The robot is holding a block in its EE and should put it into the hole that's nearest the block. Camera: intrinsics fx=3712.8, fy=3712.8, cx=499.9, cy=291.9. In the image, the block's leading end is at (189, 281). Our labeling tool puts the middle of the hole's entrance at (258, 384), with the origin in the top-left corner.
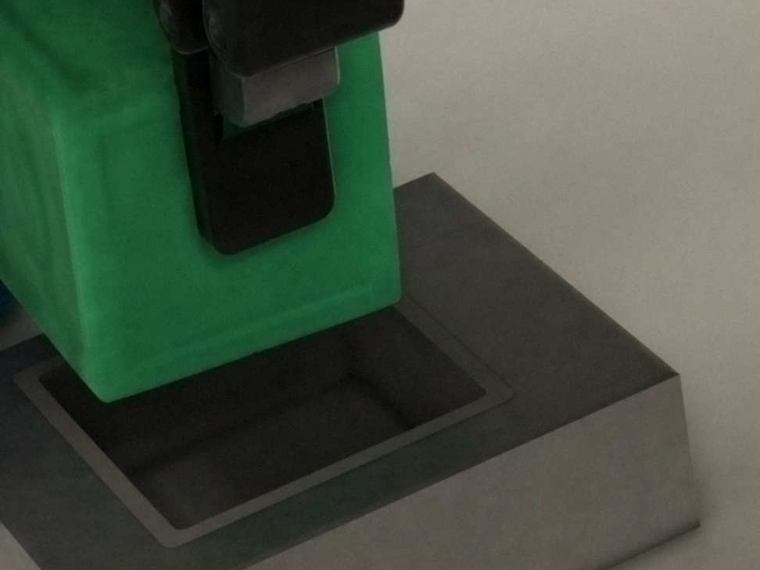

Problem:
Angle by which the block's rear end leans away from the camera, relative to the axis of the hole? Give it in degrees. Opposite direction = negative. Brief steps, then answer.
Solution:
If it were straight, the block would be seen about 58° from end-on
It's seen about 58° from end-on
Its rear end leans 58 - 58 = 0°
Answer: 0

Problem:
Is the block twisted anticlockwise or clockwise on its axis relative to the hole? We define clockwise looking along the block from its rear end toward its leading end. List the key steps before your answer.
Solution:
Across its leading end, its midline runs from (38, 332) to (335, 232)
Matched to the hole, that would run from (40, 334) to (333, 230)
So it's rolled about 2° clockwise
Answer: clockwise

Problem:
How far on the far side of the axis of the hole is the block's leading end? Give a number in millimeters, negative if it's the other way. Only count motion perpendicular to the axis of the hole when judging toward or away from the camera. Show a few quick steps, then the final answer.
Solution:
Leading end at (189, 281), hole at (258, 384)
Gap along the axis ≈ 12.9 mm
Pushed straight in, it lands at (203, 345)
Its miss has a component of 50.4 px further from the camera
Scale that way ≈ 3.27 px/mm
Offset = 50.4 / 3.27 = 15.4 mm
Answer: 15.4

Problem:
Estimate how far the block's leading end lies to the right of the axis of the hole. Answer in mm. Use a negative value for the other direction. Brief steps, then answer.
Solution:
Leading end at (189, 281), hole at (258, 384)
Gap along the axis ≈ 12.9 mm
Pushed straight in, it lands at (203, 345)
Its miss has a component of 45.9 px to the left
Scale that way ≈ 6.03 px/mm
Offset = 45.9 / 6.03 = 7.6 mm
Answer: -7.6

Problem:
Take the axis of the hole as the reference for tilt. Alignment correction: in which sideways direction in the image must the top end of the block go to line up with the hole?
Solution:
Left

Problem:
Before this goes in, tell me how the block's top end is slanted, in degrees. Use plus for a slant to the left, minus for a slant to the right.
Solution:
-4°

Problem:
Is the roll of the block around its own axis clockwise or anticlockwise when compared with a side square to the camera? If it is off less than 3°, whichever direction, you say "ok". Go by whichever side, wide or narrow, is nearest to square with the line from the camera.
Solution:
anticlockwise

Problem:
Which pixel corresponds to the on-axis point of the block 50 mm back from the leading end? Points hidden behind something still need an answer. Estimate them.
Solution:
(153, 17)

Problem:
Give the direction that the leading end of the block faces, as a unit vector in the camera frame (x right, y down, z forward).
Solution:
[0.07, 0.84, 0.54]

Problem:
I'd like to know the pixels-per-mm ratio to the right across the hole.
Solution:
6.1
